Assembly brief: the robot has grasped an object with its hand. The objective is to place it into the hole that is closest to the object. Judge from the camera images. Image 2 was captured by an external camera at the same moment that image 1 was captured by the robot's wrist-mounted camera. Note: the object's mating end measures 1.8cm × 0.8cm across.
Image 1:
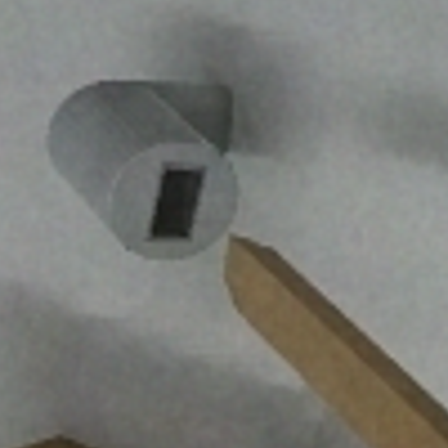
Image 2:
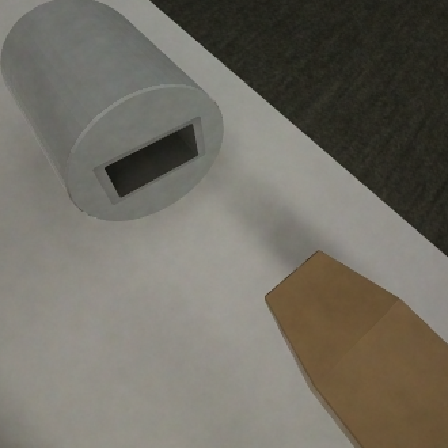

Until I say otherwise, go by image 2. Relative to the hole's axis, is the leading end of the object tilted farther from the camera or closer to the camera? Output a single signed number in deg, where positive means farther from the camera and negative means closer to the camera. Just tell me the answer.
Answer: -1

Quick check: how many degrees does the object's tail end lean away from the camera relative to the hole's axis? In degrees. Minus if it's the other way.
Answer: 1
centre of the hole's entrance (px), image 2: [156, 160]
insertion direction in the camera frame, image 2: [-0.63, -0.63, 0.46]
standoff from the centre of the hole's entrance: 41 mm
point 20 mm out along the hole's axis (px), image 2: [204, 220]

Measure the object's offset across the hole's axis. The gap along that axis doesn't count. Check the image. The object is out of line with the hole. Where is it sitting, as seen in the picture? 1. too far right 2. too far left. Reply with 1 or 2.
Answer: 1

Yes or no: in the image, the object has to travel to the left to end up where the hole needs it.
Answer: Yes
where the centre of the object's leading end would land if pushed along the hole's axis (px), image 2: [169, 136]
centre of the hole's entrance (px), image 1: [176, 203]
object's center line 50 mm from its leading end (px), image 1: [329, 352]
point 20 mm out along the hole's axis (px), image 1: [208, 235]
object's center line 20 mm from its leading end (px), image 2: [386, 379]
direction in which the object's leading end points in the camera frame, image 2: [-0.63, -0.63, 0.45]
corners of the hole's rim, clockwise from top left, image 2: [103, 167], [192, 122], [198, 155], [120, 198]

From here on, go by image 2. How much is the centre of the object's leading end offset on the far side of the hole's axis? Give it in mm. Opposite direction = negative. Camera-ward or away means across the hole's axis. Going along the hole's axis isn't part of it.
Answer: -4

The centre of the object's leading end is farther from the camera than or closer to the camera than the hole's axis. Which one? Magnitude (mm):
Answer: closer, 4 mm
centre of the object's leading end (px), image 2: [291, 274]
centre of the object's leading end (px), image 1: [229, 255]
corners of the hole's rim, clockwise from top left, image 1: [164, 167], [203, 171], [188, 237], [150, 235]
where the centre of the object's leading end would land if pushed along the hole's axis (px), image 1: [162, 187]

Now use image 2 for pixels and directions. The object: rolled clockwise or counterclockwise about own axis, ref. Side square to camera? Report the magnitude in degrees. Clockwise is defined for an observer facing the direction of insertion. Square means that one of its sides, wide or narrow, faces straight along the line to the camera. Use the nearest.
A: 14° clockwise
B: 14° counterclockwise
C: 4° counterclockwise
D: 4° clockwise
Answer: A

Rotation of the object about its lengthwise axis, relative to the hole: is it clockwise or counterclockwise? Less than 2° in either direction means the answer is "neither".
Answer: counterclockwise

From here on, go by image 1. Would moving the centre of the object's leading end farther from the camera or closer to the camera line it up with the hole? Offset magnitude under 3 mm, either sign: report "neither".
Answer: farther
